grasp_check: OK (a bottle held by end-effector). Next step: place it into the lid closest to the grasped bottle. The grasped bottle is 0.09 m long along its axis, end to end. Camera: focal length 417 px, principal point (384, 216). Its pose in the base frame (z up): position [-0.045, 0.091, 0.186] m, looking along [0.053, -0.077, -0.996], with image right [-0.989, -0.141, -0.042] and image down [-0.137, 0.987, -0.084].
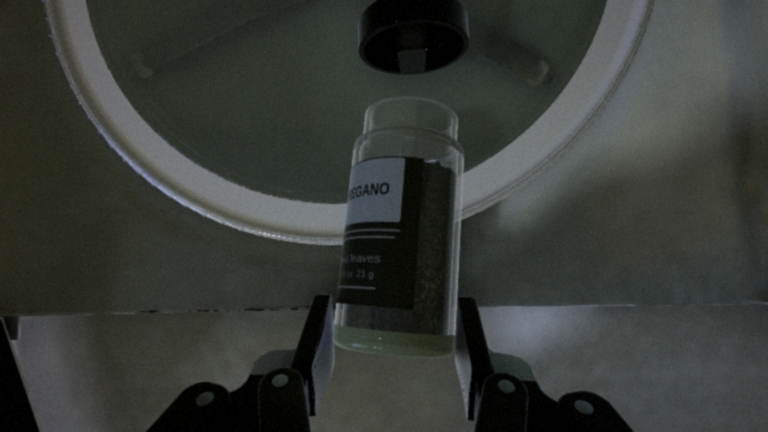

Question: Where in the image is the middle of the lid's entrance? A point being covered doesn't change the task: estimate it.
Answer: (413, 50)

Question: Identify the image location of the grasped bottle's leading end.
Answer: (411, 119)

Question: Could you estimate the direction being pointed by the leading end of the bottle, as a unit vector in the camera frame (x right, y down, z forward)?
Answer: [0.09, -0.97, 0.22]

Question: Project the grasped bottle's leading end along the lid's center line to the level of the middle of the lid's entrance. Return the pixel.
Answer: (407, 53)

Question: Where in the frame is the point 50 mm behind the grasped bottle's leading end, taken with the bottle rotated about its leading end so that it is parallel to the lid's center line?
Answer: (417, 243)

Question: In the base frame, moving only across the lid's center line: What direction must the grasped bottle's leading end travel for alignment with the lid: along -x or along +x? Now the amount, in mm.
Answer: -x, 2.2 mm

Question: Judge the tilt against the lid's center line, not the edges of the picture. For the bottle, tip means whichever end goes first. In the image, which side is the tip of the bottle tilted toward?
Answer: Right

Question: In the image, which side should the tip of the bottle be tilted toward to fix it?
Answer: Left

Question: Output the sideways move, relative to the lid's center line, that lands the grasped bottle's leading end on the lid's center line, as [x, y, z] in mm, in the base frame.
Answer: [-2.2, -0.5, 2.2]

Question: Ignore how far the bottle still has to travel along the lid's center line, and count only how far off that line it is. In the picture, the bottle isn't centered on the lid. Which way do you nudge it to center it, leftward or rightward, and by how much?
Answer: Rightward, 2.3 mm

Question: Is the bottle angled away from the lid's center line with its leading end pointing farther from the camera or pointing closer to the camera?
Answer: farther

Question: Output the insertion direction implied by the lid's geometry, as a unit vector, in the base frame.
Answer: [0.18, -0.98, -0.02]

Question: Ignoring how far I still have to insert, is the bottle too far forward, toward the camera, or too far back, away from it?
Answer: It's too far back.

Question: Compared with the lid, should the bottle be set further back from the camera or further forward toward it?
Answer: Further forward
